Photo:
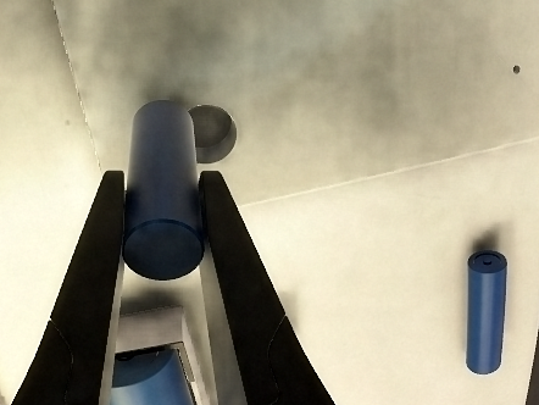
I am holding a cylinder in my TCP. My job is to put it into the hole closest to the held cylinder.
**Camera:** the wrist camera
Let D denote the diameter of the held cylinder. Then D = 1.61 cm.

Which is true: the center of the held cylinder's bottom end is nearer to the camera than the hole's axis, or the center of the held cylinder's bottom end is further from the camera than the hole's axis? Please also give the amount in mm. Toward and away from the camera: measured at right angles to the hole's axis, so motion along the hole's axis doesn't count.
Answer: nearer, 5.0 mm

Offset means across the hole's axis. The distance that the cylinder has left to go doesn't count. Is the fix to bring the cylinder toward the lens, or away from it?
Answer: Away from the lens, 5.0 mm.

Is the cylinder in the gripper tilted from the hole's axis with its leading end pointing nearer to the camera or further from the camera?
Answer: nearer

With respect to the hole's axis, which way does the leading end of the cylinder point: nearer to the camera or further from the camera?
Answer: nearer

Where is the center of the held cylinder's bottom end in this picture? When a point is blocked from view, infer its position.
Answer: [162, 126]

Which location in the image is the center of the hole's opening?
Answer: [206, 134]

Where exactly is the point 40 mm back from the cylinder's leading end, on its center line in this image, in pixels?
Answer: [162, 222]

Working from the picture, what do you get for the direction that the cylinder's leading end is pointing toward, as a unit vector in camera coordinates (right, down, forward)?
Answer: [-0.03, -0.58, 0.81]

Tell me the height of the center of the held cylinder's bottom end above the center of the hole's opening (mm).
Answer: 5.3 mm

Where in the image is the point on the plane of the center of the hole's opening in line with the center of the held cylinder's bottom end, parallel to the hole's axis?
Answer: [162, 120]

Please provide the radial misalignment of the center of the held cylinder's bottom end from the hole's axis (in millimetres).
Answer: 12.5 mm
